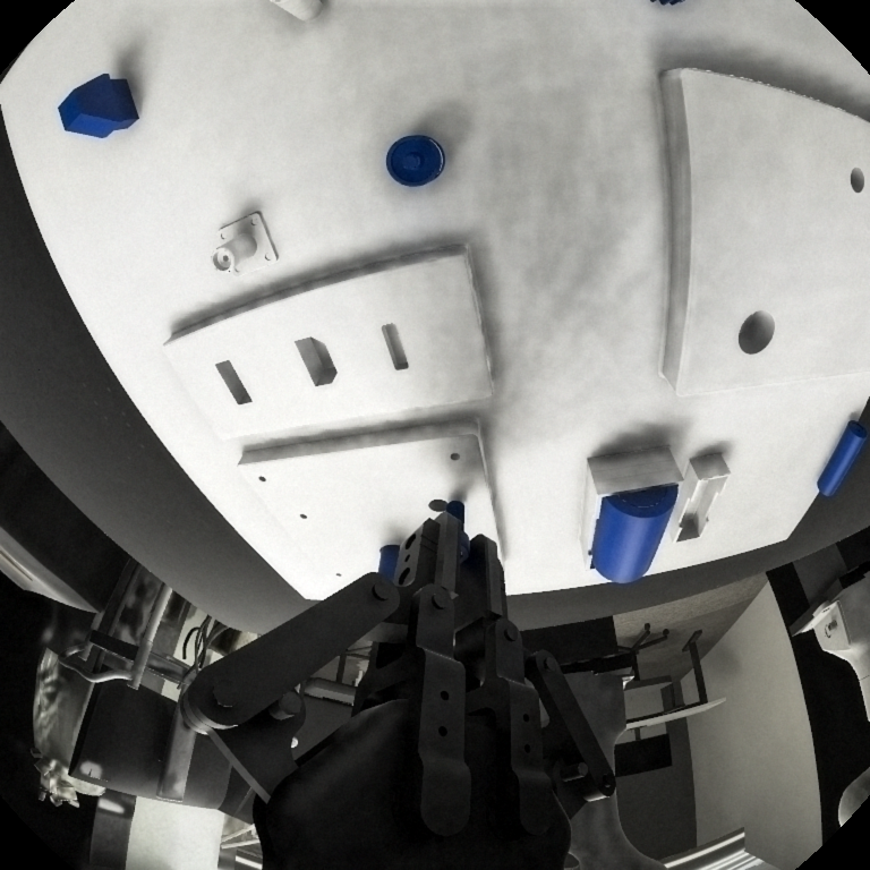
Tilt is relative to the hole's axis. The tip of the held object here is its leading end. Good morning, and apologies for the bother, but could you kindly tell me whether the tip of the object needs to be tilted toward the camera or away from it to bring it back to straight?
Toward
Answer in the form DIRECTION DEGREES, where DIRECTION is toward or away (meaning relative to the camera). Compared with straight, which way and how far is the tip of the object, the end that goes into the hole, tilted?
away 12
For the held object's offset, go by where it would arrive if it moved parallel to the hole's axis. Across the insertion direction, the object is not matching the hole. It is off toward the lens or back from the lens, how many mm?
Toward the lens, 3.1 mm.
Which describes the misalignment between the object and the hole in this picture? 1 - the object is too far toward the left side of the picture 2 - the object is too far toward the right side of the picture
2
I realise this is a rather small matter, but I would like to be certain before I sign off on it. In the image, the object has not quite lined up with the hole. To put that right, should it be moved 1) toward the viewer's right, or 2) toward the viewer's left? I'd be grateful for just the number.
2
